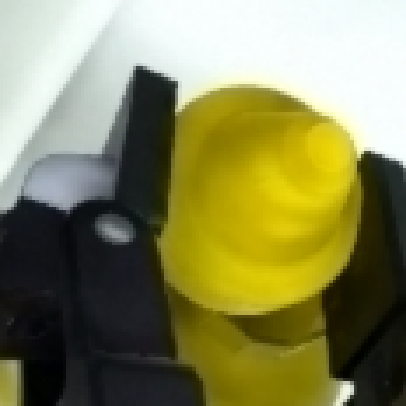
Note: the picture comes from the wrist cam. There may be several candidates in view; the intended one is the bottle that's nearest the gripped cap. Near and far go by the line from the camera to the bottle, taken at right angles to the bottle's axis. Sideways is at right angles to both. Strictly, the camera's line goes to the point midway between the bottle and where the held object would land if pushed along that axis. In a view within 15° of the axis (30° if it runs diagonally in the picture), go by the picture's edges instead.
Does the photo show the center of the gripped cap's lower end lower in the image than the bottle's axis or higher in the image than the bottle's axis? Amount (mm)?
Higher, 13.0 mm

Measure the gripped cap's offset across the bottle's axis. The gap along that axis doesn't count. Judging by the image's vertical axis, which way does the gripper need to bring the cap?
Down

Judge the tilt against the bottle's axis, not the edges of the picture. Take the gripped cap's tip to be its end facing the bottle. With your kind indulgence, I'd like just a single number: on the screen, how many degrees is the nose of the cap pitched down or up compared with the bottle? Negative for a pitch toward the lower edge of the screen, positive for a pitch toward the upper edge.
+6°

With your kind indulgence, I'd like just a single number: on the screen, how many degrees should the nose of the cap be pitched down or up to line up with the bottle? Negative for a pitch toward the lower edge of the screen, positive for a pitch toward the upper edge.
-6°

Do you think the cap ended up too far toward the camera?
Yes

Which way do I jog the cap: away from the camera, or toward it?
away

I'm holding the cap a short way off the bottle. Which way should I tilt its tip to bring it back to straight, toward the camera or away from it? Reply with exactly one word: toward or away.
toward

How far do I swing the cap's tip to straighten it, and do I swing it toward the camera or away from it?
9°, toward the camera

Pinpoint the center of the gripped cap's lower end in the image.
x=238, y=207

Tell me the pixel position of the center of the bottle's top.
x=277, y=267

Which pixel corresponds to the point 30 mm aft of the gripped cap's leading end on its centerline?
x=313, y=157

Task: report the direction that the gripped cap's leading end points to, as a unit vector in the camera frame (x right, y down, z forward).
[-0.34, 0.34, 0.88]

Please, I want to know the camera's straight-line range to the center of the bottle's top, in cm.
15.4 cm

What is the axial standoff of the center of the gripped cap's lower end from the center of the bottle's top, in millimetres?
11.8 mm

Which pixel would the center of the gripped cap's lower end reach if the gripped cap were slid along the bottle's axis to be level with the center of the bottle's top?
x=213, y=232
